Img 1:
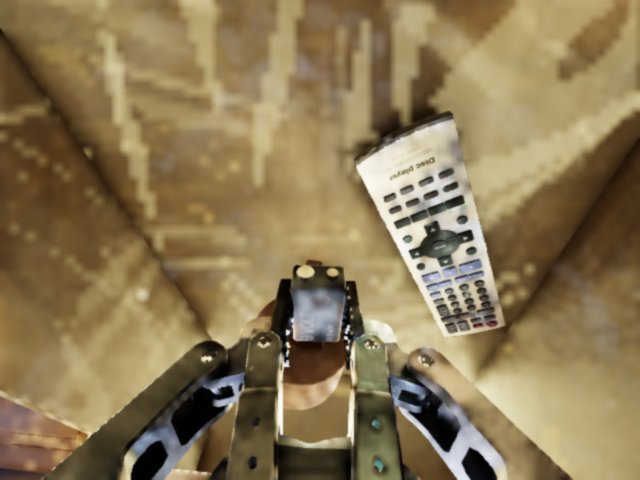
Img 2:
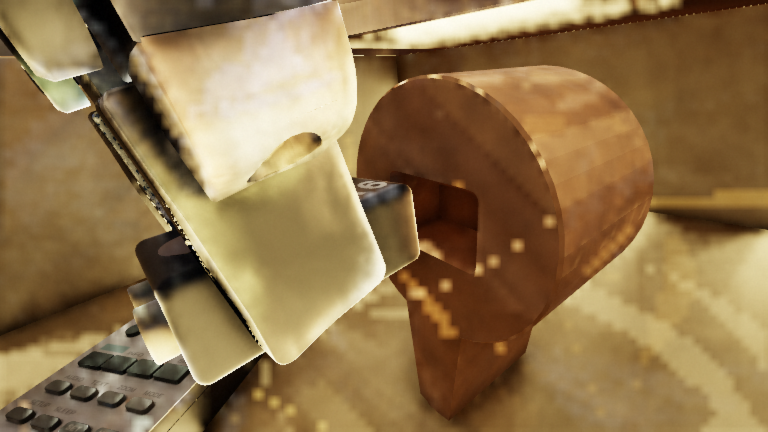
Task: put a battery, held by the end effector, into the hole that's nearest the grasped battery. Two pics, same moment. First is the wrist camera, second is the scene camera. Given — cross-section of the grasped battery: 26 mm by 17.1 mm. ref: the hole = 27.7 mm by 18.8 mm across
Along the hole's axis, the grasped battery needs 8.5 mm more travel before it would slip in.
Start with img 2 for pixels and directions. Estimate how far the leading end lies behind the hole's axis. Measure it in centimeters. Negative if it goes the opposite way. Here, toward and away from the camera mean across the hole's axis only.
0.6

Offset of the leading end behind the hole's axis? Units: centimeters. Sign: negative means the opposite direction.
0.6

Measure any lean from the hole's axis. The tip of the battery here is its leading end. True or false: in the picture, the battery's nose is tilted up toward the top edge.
True

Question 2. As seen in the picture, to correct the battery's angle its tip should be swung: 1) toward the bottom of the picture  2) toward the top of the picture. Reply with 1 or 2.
1

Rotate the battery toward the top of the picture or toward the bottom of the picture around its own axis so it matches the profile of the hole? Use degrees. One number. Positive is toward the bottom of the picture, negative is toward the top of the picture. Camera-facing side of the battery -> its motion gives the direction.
4.9

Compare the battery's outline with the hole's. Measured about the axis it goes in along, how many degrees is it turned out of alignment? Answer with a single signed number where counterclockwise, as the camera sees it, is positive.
+4.9 degrees

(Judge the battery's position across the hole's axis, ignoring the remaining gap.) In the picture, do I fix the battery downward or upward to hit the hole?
Fix it downward in the picture.

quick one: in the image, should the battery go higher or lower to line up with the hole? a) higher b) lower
b

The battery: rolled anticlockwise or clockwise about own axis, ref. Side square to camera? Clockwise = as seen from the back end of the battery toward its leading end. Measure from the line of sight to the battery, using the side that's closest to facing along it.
clockwise

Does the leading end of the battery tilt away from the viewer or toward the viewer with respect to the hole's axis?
away

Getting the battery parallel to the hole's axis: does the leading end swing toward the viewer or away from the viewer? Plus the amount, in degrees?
toward, 3.4 degrees
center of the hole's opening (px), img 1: x=303, y=331
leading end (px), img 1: x=316, y=329
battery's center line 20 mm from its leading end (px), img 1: x=317, y=308
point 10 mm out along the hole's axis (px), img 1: x=304, y=322
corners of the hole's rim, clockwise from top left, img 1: x=283, y=315, x=326, y=321, x=323, y=349, x=277, y=342
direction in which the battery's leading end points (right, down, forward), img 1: [-0.03, 0.78, 0.63]
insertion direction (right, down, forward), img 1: [-0.11, 0.75, 0.65]
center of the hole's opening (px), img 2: x=428, y=218
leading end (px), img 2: x=378, y=212
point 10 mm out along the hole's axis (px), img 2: x=394, y=231
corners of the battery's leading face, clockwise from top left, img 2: x=340, y=173, x=414, y=182, x=424, y=258, x=352, y=234
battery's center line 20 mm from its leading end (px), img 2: x=303, y=245
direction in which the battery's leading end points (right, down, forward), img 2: [0.73, -0.34, 0.59]
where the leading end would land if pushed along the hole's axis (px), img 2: x=406, y=202
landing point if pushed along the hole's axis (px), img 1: x=315, y=336

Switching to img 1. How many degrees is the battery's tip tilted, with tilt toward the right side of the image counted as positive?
4.9°

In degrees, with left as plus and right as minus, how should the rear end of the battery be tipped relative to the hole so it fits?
-4.9°
